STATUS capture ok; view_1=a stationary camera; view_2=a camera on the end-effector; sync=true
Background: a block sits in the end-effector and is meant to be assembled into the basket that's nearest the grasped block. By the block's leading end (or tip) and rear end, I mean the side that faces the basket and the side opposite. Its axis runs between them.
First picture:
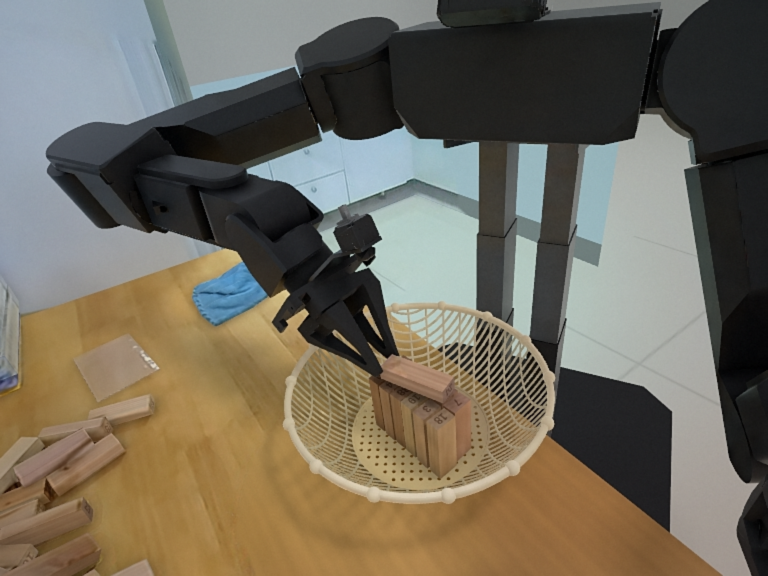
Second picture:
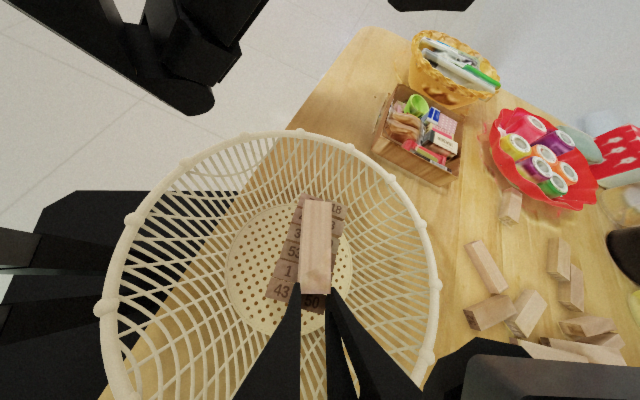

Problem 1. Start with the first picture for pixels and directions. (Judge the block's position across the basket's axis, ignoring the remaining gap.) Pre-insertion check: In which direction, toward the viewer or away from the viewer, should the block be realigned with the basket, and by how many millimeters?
Away from the viewer, 10.8 mm

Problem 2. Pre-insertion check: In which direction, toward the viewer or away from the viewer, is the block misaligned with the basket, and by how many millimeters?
Toward the viewer, 10.8 mm
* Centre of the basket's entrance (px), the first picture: (415, 377)
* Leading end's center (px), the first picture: (417, 383)
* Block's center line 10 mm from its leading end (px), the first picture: (416, 374)
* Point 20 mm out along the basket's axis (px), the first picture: (413, 361)
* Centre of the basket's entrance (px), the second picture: (302, 255)
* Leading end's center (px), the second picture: (313, 245)
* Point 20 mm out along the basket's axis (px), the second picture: (306, 252)
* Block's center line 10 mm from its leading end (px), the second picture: (316, 244)
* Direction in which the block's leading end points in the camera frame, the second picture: [-0.22, 0.35, 0.91]
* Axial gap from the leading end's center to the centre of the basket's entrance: 3.0 mm
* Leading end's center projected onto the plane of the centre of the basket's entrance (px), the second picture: (312, 246)
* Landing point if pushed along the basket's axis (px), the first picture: (417, 385)
